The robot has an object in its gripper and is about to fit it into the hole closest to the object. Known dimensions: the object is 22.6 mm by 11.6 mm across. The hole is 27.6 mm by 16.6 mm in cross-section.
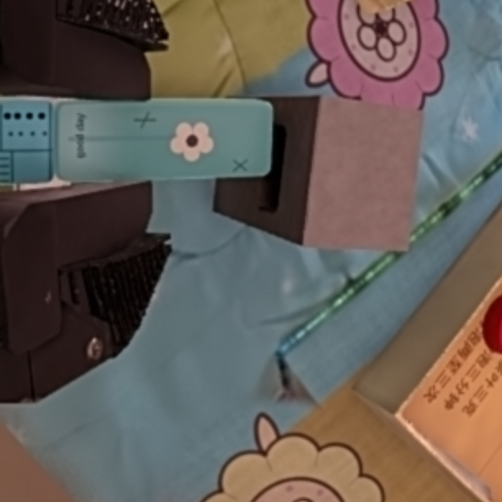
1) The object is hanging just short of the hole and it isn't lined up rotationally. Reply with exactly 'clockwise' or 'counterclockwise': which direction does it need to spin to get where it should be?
counterclockwise

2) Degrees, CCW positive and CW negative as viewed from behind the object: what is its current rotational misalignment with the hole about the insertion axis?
-5°

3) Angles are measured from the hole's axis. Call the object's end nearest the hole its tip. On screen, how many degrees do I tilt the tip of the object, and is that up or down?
7°, down

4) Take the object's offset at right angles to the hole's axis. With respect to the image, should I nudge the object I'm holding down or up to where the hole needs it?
down

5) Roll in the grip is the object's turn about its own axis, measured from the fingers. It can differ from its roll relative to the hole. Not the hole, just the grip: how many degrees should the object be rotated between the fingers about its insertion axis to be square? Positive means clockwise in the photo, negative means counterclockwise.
-8°

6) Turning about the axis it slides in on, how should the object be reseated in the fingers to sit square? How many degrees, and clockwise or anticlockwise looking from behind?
8 degrees anticlockwise

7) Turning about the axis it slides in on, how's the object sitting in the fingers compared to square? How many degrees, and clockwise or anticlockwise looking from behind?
8 degrees clockwise

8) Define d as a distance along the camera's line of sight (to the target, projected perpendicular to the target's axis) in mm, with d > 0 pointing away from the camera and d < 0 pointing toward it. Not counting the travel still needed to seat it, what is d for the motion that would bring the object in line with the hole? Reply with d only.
2.6

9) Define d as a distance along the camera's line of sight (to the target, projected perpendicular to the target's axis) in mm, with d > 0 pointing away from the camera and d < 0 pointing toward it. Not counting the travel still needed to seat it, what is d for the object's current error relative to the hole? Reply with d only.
-2.6
